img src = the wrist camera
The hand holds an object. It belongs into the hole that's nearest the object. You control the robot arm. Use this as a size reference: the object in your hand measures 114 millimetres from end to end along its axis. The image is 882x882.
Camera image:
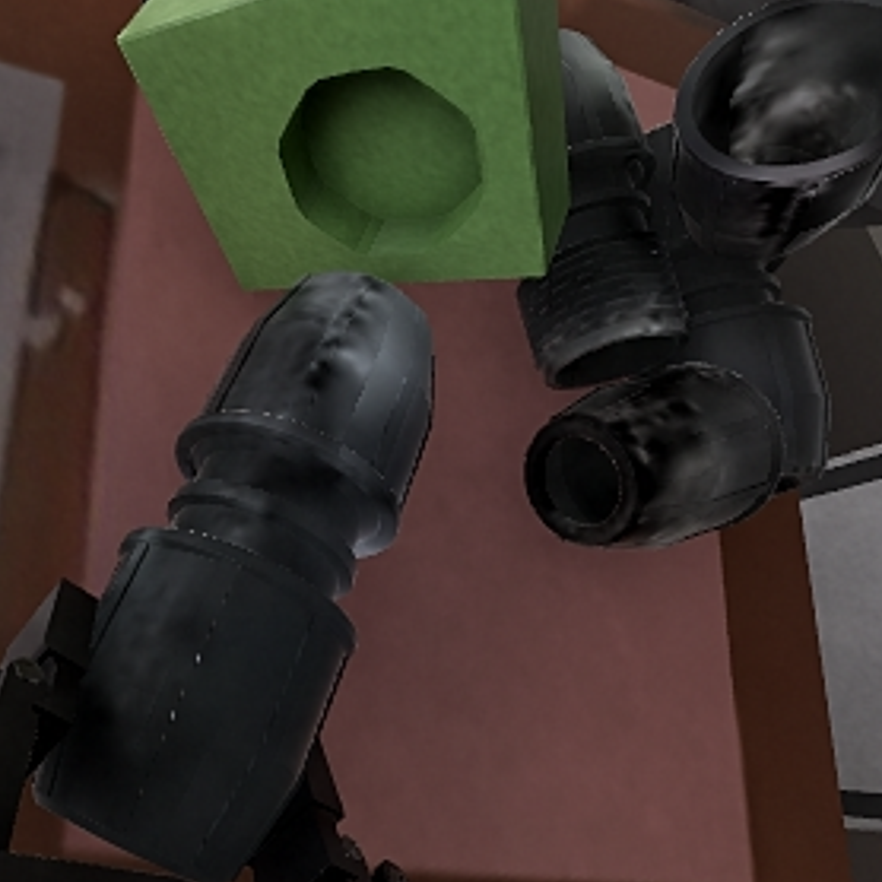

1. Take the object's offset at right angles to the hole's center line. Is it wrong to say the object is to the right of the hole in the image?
No

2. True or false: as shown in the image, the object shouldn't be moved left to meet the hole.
False

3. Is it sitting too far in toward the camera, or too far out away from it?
Too far out away from it

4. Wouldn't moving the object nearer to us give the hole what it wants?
Yes
